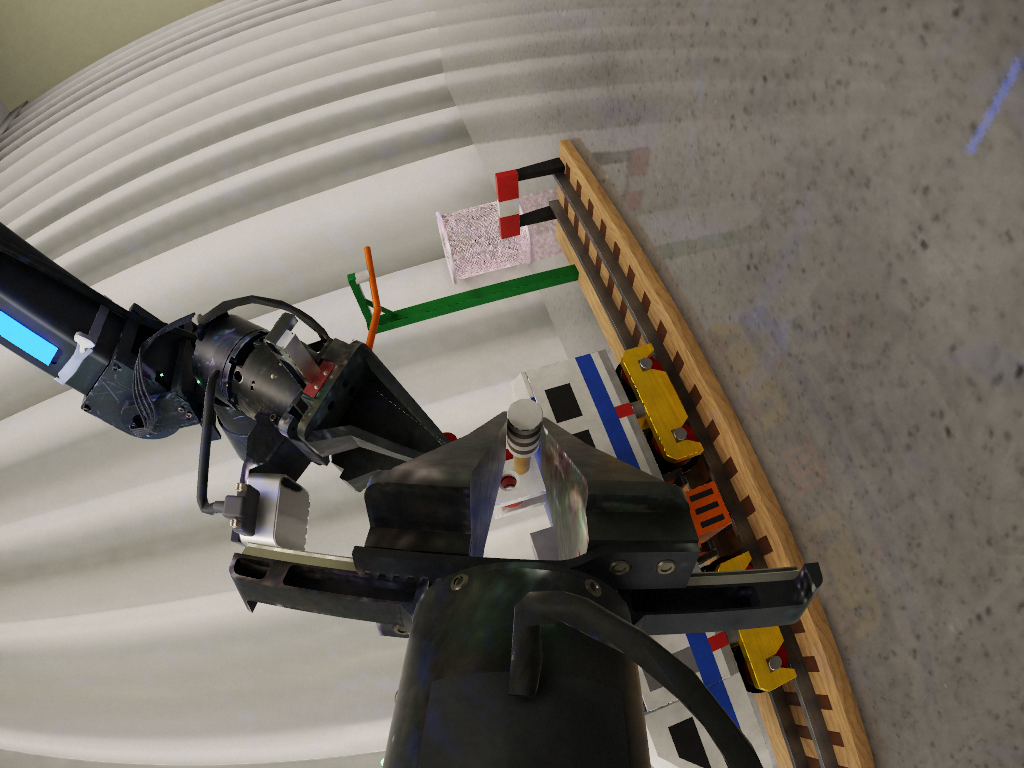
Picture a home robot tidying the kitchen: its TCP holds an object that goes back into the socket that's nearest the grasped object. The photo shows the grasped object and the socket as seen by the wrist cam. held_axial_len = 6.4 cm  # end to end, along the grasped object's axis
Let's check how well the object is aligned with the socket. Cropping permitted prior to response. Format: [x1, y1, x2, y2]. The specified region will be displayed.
[470, 420, 570, 520]
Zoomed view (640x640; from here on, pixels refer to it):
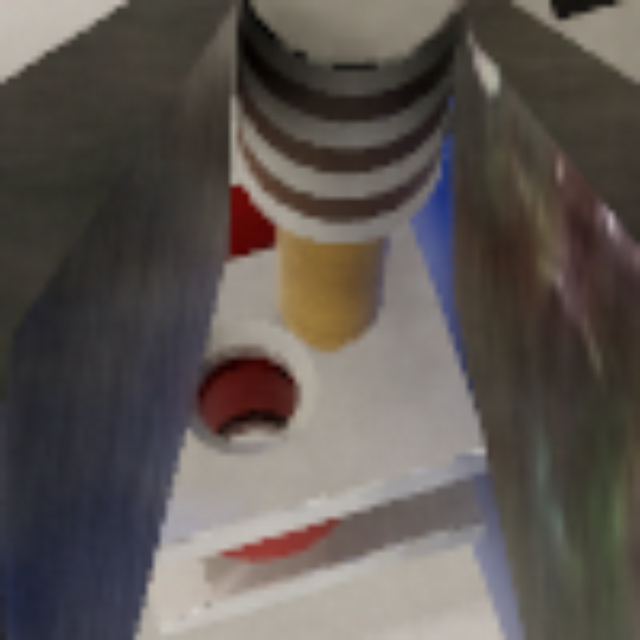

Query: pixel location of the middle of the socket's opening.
[244, 388]

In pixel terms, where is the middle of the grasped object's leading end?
[326, 334]

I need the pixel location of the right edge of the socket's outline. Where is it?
[307, 385]

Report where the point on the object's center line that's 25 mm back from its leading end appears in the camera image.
[335, 210]

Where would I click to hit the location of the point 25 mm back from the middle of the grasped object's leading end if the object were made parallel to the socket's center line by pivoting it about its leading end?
[326, 215]

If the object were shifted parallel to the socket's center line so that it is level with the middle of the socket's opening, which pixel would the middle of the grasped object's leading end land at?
[326, 375]

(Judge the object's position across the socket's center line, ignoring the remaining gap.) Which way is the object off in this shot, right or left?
It's off to the right.

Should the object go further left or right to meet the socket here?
left
